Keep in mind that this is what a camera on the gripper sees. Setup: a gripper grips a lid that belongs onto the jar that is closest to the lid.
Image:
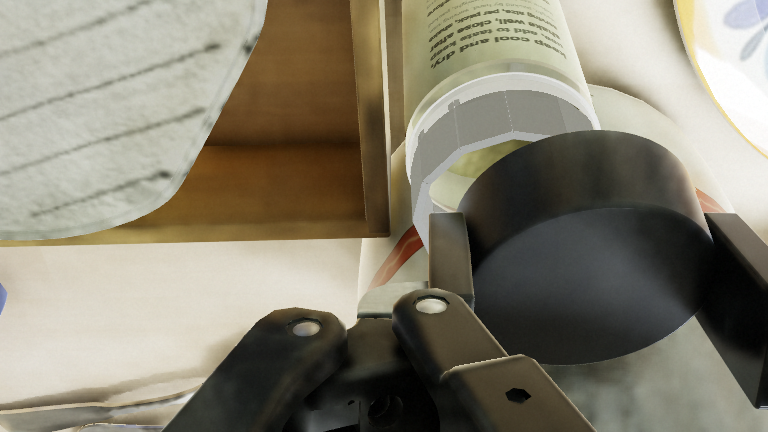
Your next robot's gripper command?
Swing the lid's tail end 4° to the near side, pivoting on its leading end. Shift the lid 11.3 mm left and 1.1 mm to the far side. Then guide it straight on.
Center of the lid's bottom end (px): (570, 221)
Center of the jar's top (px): (514, 214)
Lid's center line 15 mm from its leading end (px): (584, 275)
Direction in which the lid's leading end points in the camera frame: [-0.02, -0.71, 0.70]
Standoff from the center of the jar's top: 6.9 mm
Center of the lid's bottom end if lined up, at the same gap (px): (517, 235)
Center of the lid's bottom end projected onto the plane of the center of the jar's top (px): (565, 199)
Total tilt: 4°
